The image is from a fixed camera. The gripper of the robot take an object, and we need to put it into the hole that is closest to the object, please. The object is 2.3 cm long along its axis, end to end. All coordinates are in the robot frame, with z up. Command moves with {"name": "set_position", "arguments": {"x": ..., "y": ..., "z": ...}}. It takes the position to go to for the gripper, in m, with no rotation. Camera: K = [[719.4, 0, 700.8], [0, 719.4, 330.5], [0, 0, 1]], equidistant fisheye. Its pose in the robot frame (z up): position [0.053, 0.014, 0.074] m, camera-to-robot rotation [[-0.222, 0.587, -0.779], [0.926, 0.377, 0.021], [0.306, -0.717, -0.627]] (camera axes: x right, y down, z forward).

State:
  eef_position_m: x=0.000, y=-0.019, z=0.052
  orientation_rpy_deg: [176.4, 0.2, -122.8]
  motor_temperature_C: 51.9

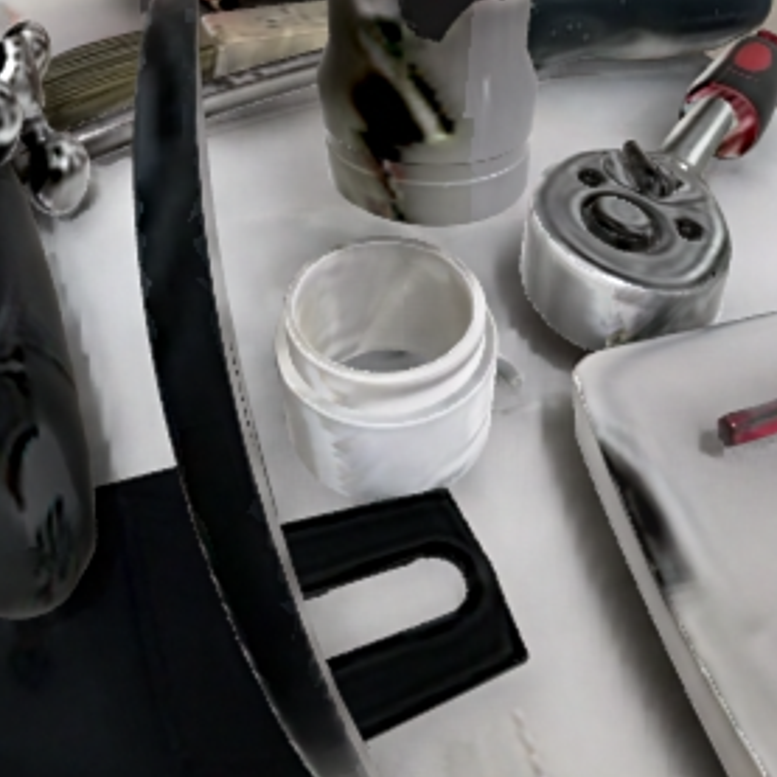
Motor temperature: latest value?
51.9 C

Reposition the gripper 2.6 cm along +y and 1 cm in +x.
{"name": "set_position", "arguments": {"x": 0.010, "y": 0.007, "z": 0.052}}

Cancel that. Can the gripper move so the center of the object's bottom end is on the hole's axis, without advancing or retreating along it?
{"name": "set_position", "arguments": {"x": 0.004, "y": -0.021, "z": 0.052}}
